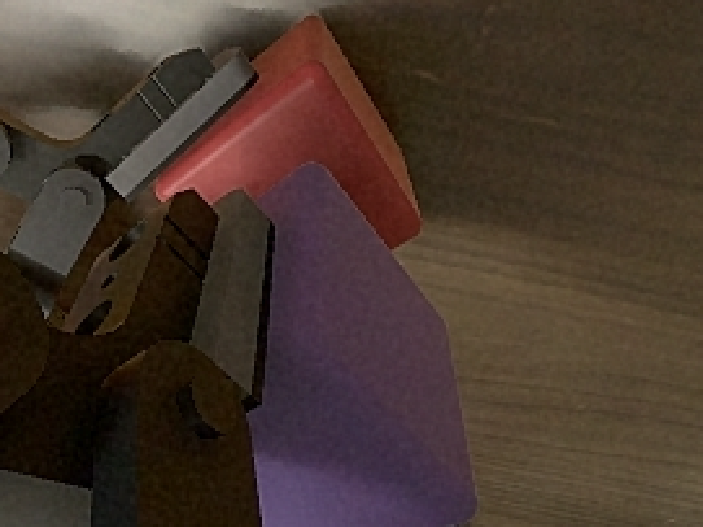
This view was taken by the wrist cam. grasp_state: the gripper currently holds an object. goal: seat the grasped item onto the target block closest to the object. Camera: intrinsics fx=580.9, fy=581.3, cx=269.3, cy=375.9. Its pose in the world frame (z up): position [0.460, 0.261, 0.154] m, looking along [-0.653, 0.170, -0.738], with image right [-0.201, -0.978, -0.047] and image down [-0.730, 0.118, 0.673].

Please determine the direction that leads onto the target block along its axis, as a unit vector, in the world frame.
[0.00, 0.00, -1.00]
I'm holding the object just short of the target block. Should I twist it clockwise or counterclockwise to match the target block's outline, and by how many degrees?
Clockwise, 2 degrees.
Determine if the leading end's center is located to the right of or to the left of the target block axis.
Right
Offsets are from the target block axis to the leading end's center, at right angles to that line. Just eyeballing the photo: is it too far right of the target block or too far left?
It's too far right.
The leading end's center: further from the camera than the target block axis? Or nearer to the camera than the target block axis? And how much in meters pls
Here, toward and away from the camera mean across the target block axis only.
Further, 0.006 m
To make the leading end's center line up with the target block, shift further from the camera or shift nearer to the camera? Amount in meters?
Nearer, 0.006 m
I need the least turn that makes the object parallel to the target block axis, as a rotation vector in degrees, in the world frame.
[3, 3, 0]
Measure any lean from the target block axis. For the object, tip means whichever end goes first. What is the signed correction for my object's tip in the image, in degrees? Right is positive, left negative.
-3°
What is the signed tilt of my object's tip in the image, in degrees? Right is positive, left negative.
3°
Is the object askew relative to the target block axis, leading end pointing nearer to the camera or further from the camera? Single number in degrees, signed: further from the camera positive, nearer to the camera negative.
-4
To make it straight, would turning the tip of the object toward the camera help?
No
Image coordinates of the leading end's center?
(293, 302)
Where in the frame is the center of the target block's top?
(290, 213)
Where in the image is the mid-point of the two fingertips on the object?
(303, 363)
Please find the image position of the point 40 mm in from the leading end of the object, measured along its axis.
(273, 487)
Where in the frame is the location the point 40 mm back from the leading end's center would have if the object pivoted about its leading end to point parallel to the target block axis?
(287, 477)
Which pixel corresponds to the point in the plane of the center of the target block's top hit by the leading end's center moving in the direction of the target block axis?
(294, 241)
